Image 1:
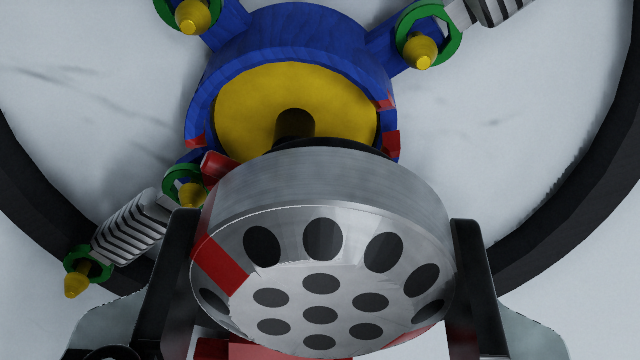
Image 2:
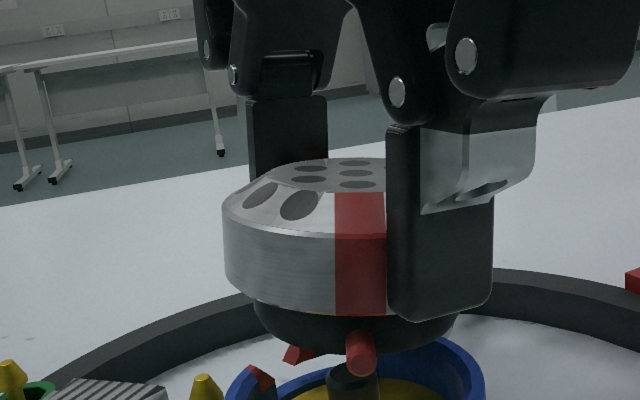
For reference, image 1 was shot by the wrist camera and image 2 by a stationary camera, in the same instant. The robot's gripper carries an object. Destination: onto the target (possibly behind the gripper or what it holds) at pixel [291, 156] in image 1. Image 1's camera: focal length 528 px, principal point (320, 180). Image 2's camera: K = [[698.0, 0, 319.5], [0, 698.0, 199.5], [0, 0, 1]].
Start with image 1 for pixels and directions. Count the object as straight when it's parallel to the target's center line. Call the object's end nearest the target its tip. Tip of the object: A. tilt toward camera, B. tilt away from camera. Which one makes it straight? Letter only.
B
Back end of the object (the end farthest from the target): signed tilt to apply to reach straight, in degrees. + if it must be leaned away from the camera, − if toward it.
-7°
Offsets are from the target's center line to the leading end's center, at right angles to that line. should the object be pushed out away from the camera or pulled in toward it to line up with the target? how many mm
pulled in toward the camera, 8.6 mm
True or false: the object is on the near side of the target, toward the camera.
False
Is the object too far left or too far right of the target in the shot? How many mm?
Right, 10.1 mm
